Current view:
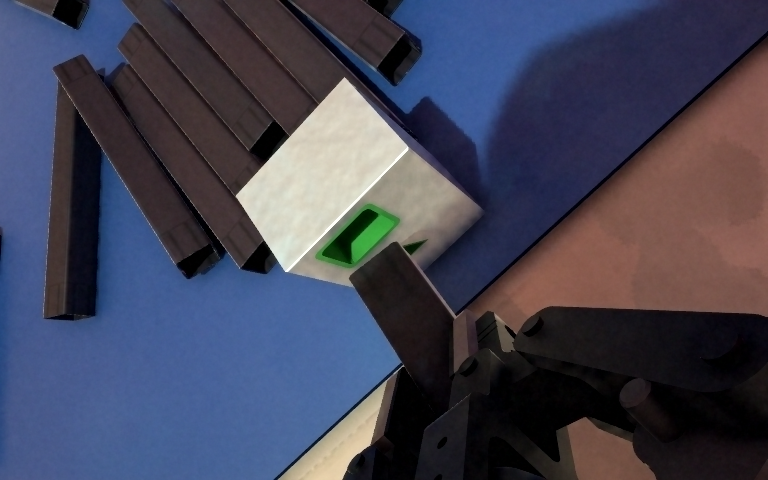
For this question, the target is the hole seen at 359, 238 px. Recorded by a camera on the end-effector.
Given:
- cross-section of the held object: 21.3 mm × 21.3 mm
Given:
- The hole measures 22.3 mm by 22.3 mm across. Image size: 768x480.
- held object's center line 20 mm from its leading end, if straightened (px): (415, 311)

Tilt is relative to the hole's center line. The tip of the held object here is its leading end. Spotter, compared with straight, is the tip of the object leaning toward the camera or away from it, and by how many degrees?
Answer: Away from the camera, 6°
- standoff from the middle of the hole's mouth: 8.8 mm

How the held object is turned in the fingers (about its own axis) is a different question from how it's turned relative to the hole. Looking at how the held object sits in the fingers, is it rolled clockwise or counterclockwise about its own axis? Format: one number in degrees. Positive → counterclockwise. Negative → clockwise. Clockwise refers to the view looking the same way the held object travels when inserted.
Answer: -14
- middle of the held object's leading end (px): (382, 268)
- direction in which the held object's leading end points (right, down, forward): [-0.50, -0.69, 0.53]

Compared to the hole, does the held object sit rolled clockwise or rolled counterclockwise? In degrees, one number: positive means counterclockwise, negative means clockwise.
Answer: -10
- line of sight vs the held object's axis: 61°
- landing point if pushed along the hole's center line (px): (369, 251)

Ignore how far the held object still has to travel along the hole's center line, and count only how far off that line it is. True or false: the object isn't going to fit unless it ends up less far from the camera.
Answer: True

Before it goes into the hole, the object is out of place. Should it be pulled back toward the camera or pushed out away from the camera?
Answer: Pulled back

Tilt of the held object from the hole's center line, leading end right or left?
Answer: right

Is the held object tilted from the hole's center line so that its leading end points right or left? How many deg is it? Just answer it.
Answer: 2° right

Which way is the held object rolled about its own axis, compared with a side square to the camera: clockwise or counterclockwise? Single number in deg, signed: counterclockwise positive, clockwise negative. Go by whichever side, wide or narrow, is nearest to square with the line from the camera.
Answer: 6
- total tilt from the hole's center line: 6°
